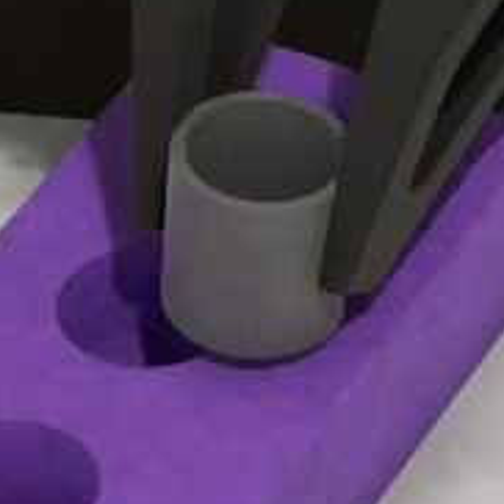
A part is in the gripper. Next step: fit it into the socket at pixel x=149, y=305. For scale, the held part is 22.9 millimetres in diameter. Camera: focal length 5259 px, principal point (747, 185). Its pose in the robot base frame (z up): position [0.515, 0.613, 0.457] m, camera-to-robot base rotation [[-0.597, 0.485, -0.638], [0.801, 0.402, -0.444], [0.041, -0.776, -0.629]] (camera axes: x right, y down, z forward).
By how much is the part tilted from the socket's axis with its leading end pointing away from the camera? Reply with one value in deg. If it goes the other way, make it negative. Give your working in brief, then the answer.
If it were straight, the part would be seen about 50° from end-on
It's seen about 48° from end-on
Its top leans 50 - 48 = 2° closer to the camera, so its leading end points farther from the camera
Answer: 2

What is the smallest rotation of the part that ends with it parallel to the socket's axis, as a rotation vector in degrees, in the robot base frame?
[4, 2, 0]

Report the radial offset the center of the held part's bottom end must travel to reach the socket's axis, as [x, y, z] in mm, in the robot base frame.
[6.8, -11.4, 0.0]

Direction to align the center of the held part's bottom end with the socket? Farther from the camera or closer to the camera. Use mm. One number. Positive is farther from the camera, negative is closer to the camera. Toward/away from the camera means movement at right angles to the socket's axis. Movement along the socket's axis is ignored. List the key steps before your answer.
Leading end at (252, 296), socket at (149, 305)
Gap along the axis ≈ 3.2 mm
Pushed straight in, it lands at (253, 316)
Its miss has a component of 13.8 px closer to the camera
Scale that way ≈ 5.15 px/mm
Offset = 13.8 / 5.15 = 2.7 mm
Answer: 2.7

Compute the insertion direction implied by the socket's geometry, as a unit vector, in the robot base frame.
[0.00, 0.00, -1.00]

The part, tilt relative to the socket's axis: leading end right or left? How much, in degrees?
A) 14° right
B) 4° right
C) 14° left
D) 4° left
D

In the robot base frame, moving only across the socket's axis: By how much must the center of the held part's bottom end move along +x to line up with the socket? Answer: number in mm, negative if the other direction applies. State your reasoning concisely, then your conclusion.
Move right ≈ -13.0 mm, along [-0.68, 0.74, 0.00]
Move farther from the camera ≈ 2.7 mm, along [-0.74, -0.68, 0.00]
x: -13.0 × -0.68 + 2.7 × -0.74 = 6.8 mm
Answer: 6.8

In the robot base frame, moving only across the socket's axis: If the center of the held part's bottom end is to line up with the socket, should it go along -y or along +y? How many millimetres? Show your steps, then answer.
Move right ≈ -13.0 mm, along [-0.68, 0.74, 0.00]
Move farther from the camera ≈ 2.7 mm, along [-0.74, -0.68, 0.00]
y: -13.0 × 0.74 + 2.7 × -0.68 = -11.5 mm
Answer: -y, 11.5 mm

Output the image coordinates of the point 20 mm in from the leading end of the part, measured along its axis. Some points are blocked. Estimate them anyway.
(262, 175)

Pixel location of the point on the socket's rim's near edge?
(150, 367)

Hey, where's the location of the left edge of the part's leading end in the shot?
(160, 294)

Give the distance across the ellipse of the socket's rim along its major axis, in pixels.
188 px

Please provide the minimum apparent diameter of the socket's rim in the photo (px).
121 px

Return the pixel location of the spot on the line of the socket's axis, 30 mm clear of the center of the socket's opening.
(141, 119)
